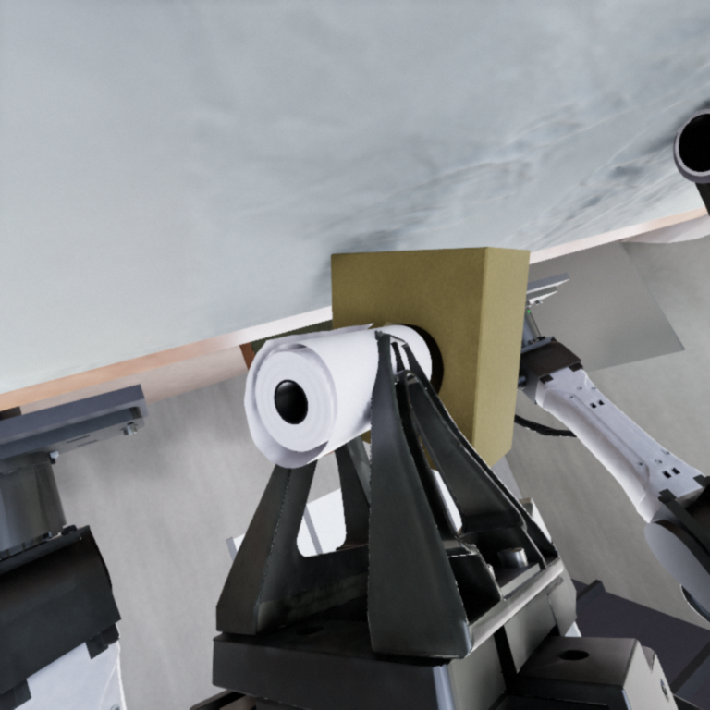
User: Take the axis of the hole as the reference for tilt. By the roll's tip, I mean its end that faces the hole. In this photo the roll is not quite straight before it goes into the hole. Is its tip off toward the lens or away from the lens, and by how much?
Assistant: Away from the lens, 10°

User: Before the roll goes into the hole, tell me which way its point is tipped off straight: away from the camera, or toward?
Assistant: Away

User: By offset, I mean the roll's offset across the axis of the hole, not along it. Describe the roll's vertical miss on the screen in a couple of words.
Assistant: Too far up
